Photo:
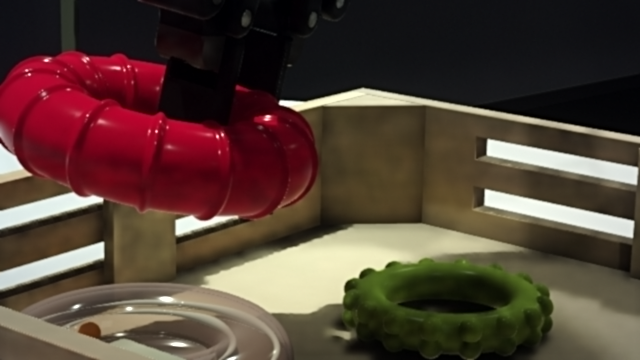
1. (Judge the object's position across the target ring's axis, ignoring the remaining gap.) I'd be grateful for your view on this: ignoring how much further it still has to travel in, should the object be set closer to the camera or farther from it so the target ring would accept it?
closer

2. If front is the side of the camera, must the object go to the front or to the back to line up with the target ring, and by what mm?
To the front, 26 mm.

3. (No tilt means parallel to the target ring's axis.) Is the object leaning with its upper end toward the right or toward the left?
Its upper end is leaning toward the right.

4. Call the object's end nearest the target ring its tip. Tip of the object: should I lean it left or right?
Right.

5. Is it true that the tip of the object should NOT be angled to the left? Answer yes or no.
yes

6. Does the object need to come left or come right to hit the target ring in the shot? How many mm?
Left, 2 mm

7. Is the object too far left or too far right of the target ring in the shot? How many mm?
Right, 2 mm
